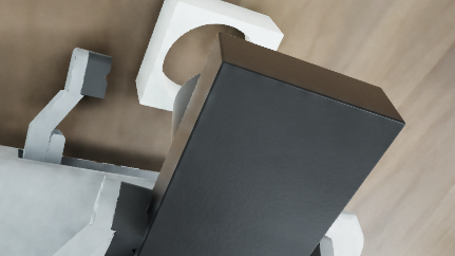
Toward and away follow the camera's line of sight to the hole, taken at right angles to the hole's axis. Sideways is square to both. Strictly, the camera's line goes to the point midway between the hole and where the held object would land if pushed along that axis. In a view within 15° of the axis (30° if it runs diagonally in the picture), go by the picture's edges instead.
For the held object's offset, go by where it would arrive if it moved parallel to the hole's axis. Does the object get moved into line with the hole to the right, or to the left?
right
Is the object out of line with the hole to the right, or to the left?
left
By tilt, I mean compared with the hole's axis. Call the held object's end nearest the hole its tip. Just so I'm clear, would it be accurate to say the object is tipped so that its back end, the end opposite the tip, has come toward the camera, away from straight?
Yes
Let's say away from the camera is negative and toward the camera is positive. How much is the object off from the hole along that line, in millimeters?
-4.6 mm
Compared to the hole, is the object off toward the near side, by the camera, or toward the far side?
Toward the far side, 4.6 mm.
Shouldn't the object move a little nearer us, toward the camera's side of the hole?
Yes
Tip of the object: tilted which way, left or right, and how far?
9° to the right
